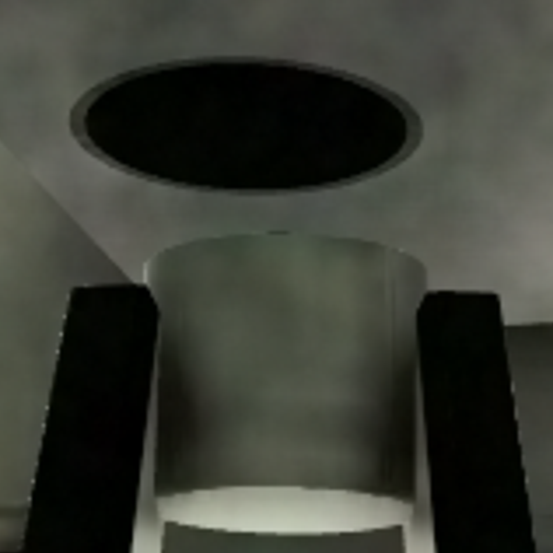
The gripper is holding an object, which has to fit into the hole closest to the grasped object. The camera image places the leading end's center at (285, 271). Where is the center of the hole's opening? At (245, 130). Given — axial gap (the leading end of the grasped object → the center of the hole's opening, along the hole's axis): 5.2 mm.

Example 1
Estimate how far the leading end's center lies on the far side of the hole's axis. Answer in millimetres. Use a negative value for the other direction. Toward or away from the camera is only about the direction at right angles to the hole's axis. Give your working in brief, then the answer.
Leading end at (285, 271), hole at (245, 130)
Gap along the axis ≈ 5.2 mm
Pushed straight in, it lands at (287, 209)
Its miss has a component of 78.1 px to the far side
Scale that way ≈ 4.79 px/mm
Offset = 78.1 / 4.79 = 16.3 mm
Answer: 16.3
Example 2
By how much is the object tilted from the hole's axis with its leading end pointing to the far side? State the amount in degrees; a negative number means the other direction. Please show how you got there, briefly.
Leading end at (285, 271)
10 mm back along its center line: (284, 395)
If it were straight, that would be at (283, 392)
The difference has a component of 2.9 px to the far side
At about 3.73 px/mm, that's 2.9 / 3.73 = 0.8 mm
Its back end leans asin(0.8 / 10) = 5° that way, so its leading end points to the near side
Answer: -5
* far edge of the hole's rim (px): (245, 189)
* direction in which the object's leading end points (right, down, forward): [0.02, -0.92, 0.38]
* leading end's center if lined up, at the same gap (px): (243, 195)
